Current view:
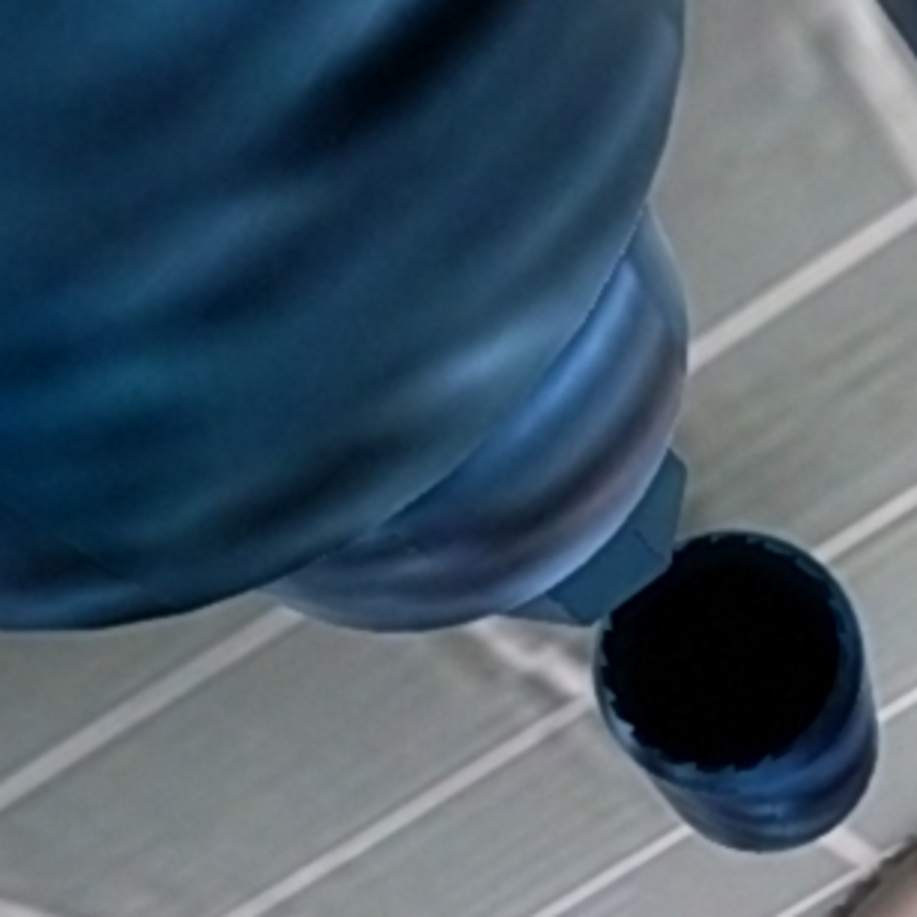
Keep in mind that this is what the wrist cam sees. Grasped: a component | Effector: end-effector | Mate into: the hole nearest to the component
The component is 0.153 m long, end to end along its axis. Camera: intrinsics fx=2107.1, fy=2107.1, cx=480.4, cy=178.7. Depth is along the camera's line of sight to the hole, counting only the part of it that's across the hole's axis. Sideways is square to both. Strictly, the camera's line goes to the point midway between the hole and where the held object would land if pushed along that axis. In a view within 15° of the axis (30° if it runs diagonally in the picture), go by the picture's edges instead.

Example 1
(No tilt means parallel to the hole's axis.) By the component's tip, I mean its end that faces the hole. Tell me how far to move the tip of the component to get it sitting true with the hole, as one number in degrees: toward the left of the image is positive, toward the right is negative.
6°

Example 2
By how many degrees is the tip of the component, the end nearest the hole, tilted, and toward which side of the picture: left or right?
6° to the right

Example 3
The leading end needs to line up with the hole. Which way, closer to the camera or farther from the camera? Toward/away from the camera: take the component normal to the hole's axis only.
farther

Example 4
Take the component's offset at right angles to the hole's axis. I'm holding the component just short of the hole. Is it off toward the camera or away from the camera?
It's off toward the camera.

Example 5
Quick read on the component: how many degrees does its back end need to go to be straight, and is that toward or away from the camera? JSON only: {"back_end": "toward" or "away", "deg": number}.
{"back_end": "away", "deg": 4}

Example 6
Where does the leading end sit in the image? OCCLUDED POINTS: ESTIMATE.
(565, 504)

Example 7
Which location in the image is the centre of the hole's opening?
(721, 650)

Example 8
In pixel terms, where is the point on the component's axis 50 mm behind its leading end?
(160, 92)

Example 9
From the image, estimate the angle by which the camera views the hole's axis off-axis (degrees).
23°

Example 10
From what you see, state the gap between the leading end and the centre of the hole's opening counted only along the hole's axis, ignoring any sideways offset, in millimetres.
31 mm

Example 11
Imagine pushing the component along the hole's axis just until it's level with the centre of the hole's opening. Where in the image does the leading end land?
(669, 694)

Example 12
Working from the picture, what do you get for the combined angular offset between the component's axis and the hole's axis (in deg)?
8°
